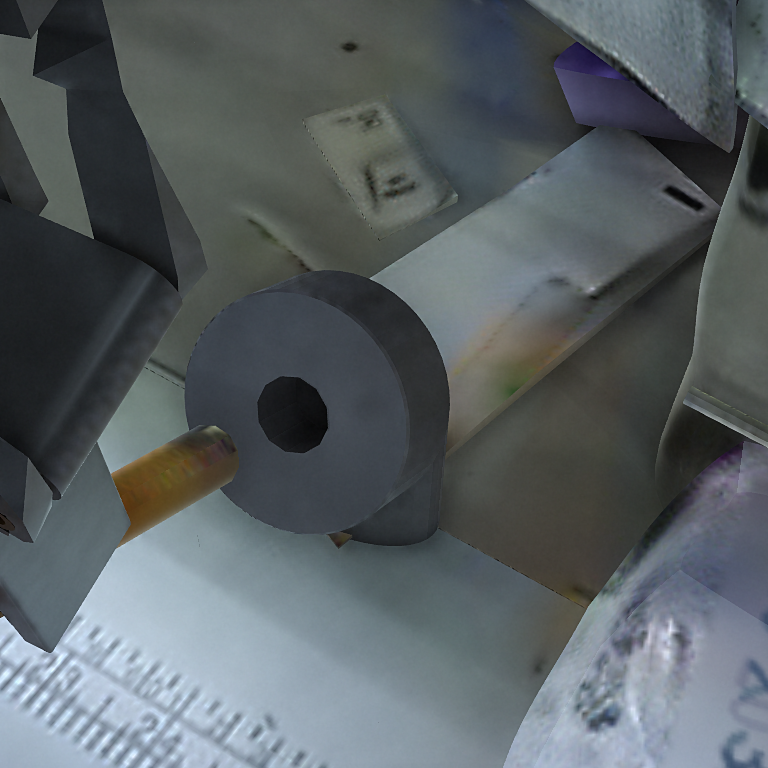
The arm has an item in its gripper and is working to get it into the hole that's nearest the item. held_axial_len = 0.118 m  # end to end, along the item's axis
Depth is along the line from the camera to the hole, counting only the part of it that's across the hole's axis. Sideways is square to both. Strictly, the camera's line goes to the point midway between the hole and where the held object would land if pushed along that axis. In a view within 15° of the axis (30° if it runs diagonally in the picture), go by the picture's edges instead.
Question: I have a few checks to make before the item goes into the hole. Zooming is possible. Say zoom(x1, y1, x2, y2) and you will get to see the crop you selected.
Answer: zoom(0, 220, 420, 640)
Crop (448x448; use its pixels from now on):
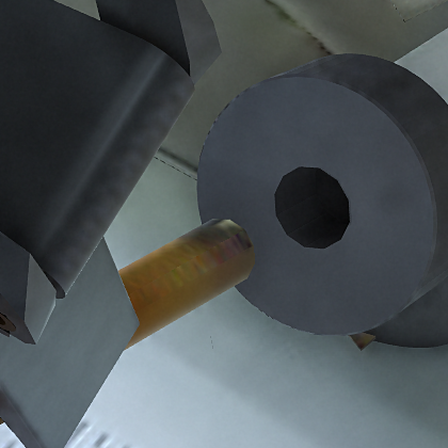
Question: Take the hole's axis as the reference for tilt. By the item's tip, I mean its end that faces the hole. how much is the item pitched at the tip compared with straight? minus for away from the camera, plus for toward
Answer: -5°
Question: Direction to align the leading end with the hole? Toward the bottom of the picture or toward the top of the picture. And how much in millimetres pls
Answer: Down, 0.7 mm
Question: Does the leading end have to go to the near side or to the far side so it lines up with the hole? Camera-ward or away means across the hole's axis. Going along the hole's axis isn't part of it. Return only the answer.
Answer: Far side
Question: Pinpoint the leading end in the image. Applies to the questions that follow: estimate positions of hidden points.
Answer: (226, 250)
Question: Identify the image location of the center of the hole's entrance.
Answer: (311, 207)
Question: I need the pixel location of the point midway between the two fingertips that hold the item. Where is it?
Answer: (14, 344)
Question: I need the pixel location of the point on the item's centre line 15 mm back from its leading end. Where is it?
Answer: (184, 274)
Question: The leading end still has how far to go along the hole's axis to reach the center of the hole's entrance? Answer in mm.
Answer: 33.8 mm
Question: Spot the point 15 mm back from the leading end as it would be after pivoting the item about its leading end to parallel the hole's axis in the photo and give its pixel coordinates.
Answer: (178, 277)
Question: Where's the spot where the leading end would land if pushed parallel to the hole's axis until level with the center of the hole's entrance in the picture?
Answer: (321, 198)
